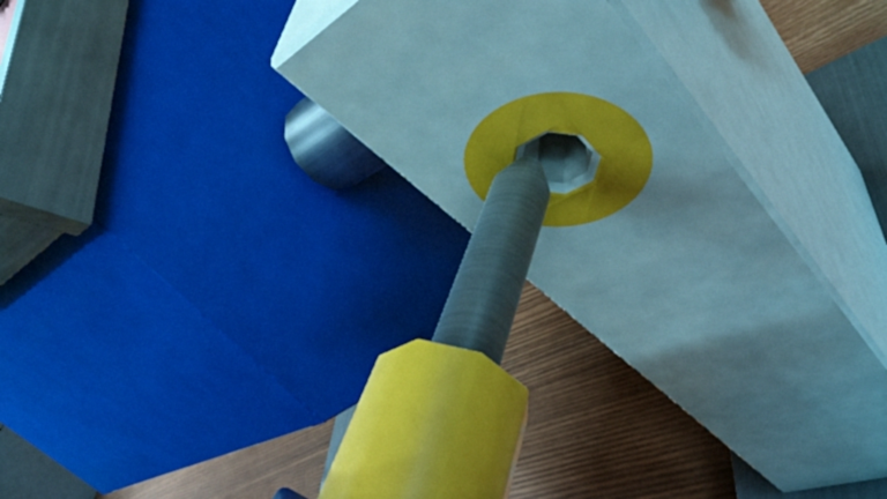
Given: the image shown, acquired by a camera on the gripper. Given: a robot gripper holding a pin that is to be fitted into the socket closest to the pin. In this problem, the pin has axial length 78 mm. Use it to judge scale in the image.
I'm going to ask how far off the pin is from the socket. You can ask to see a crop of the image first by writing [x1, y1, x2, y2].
[390, 60, 680, 350]
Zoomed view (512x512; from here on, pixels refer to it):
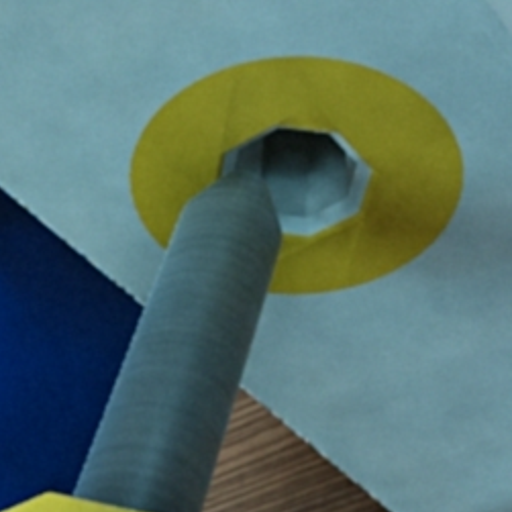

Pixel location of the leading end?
(245, 188)

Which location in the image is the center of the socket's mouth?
(292, 187)

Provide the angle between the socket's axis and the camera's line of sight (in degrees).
44°

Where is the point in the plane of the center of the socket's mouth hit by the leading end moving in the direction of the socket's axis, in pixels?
(245, 178)

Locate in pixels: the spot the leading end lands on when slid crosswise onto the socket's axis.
(292, 197)

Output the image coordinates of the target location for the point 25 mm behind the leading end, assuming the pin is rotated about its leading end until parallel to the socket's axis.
(232, 454)

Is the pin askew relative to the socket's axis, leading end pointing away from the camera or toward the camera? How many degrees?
away, 3°

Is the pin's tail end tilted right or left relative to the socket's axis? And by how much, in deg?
left, 11°

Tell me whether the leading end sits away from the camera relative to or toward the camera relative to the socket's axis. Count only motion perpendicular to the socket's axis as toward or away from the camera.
toward

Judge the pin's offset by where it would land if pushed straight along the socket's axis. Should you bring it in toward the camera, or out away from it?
Out away from it
